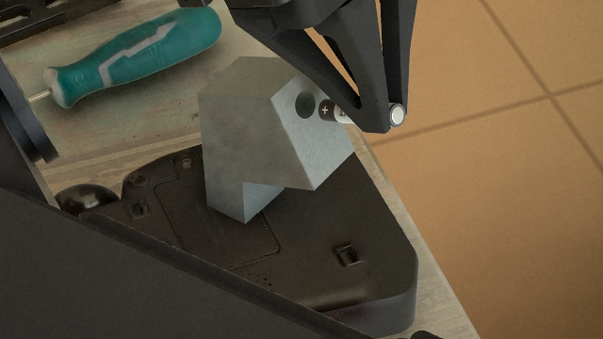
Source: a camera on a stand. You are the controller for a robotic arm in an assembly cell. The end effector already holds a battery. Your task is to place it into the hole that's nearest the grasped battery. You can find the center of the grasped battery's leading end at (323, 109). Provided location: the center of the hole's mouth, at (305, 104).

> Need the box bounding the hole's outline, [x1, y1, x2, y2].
[295, 90, 315, 118]
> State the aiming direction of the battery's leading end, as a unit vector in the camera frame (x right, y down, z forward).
[-0.70, -0.08, 0.71]
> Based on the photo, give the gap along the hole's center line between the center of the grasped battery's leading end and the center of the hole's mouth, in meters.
0.010 m
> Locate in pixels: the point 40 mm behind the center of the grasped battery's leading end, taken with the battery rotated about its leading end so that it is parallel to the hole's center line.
(389, 114)
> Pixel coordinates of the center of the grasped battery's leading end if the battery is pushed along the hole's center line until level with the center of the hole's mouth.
(308, 108)
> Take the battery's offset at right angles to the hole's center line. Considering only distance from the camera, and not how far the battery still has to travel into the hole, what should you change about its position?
Move it closer to the camera
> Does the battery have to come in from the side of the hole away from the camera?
Yes
